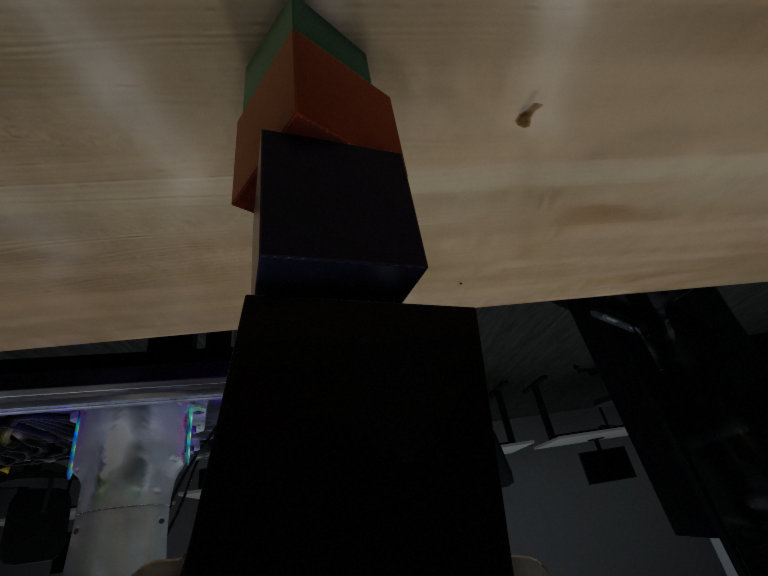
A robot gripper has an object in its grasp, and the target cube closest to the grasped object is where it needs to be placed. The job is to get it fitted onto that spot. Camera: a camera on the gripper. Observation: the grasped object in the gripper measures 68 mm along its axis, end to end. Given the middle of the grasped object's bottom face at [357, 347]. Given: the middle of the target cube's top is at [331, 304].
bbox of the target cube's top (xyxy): [248, 254, 430, 336]
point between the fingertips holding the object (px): [352, 439]
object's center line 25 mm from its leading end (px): [354, 420]
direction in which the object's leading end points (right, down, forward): [0.00, -0.84, 0.54]
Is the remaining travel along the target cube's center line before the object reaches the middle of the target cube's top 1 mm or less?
no
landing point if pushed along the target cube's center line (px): [354, 322]
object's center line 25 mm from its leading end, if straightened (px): [365, 420]
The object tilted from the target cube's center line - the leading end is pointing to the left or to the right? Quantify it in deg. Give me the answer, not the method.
7.7° right
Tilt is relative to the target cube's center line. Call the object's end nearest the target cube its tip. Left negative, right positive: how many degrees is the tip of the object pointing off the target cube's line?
7.7°
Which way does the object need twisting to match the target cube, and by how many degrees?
Clockwise, 11.7°
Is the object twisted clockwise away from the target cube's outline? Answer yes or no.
No
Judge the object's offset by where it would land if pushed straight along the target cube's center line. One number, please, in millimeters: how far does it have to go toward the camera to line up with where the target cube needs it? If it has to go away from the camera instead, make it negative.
+15.6 mm
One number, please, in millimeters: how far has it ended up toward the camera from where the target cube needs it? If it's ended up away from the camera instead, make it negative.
-15.6 mm
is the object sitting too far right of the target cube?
yes
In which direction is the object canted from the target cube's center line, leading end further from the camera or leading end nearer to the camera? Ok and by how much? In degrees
2.7° further
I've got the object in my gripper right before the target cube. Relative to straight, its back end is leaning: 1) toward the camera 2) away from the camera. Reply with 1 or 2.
1
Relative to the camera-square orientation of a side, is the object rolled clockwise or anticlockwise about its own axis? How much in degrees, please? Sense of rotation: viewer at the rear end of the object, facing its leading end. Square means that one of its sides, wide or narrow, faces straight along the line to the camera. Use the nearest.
2.7° clockwise
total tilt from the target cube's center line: 8.2°
